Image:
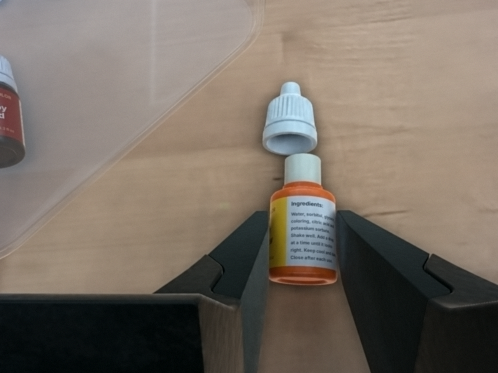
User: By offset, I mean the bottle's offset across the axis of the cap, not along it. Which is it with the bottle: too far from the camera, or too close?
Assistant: Too close to the camera, 1.8 mm.

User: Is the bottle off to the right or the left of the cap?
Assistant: It's off to the right.
